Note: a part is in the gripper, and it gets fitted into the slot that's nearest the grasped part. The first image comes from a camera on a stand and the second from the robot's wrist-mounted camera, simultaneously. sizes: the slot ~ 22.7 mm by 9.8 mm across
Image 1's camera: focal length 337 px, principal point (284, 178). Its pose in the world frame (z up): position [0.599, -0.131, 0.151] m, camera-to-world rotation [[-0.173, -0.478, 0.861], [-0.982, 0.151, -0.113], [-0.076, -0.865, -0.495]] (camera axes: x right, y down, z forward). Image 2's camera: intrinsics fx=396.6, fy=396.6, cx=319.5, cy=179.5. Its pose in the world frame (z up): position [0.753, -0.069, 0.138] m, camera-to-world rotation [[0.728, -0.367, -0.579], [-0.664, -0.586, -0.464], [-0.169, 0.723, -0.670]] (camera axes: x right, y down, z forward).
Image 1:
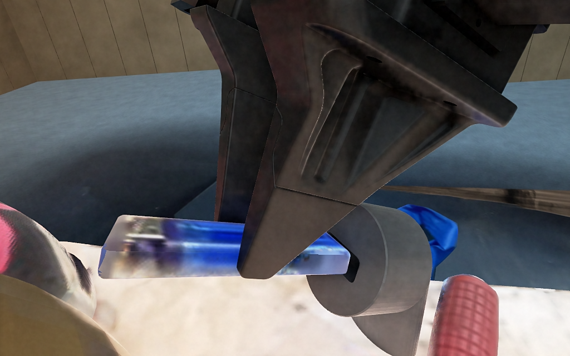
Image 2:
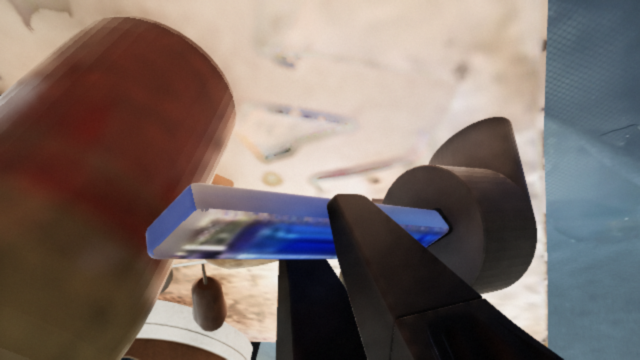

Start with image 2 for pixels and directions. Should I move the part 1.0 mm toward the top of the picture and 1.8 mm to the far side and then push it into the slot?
No. Swing the part's rear end 5° toward the bottom of the picture, pivoting on its leading end. Roll it 4° clockwise, as seen from its rear end. Then make that move, and push it straight in.
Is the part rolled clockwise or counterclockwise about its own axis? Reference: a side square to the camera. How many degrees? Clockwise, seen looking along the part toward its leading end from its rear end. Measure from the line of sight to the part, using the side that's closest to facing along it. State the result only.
32° counterclockwise
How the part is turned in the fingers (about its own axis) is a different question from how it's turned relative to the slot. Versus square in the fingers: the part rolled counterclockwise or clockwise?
counterclockwise
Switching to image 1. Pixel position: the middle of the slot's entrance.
(339, 255)
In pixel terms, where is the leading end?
(335, 250)
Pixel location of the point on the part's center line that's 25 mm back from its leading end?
(281, 248)
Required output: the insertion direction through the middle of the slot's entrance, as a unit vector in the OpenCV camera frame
[0.80, 0.17, 0.57]
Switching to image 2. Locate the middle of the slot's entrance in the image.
(423, 232)
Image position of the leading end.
(423, 235)
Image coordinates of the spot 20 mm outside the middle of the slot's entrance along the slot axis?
(378, 235)
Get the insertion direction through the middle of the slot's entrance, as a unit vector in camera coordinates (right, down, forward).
[0.83, 0.03, 0.56]
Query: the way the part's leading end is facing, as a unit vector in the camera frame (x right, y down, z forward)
[0.82, 0.12, 0.56]
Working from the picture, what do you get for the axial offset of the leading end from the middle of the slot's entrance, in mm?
2.1
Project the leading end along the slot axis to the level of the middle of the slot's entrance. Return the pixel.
(428, 235)
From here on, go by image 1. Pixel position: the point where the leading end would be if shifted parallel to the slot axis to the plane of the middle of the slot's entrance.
(339, 250)
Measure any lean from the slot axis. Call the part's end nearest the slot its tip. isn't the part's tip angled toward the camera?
yes
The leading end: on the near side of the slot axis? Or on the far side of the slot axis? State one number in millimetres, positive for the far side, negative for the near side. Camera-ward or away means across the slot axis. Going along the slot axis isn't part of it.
+0.2
